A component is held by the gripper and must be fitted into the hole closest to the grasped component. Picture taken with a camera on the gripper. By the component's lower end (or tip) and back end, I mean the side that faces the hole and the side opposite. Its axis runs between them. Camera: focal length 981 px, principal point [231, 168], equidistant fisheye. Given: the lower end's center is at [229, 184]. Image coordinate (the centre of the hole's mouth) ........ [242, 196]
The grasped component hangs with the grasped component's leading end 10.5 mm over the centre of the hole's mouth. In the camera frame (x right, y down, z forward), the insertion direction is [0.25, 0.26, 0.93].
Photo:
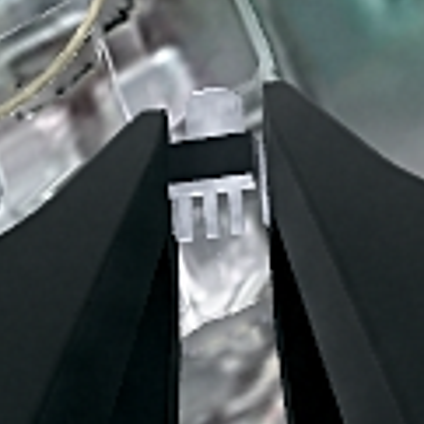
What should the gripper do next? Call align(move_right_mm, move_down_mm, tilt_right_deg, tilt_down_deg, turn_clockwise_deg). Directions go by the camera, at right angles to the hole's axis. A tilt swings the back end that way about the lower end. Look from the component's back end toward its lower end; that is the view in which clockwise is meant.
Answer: align(-1.0, -1.3, -1, 1, 0)
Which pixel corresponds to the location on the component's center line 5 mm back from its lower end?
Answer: [217, 171]
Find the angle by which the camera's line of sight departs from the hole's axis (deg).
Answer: 20 deg
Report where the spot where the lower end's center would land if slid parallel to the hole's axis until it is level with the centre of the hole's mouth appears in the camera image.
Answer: [250, 205]
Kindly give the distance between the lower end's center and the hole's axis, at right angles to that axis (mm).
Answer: 1.6 mm
